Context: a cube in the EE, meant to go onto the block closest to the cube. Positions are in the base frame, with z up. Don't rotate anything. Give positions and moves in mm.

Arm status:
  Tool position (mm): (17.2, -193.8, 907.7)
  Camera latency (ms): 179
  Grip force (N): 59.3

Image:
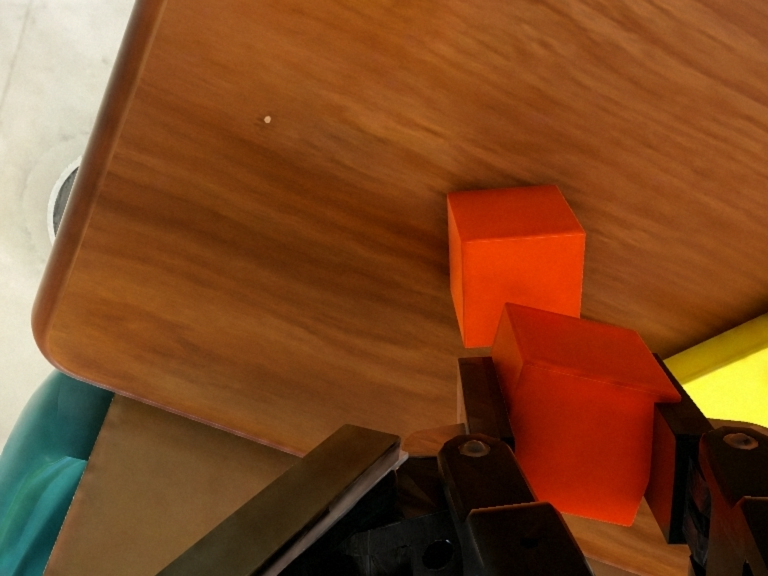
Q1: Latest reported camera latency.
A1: 179 ms

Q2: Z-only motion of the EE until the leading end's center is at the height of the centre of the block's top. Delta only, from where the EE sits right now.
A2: (0.0, 0.0, -22.8)
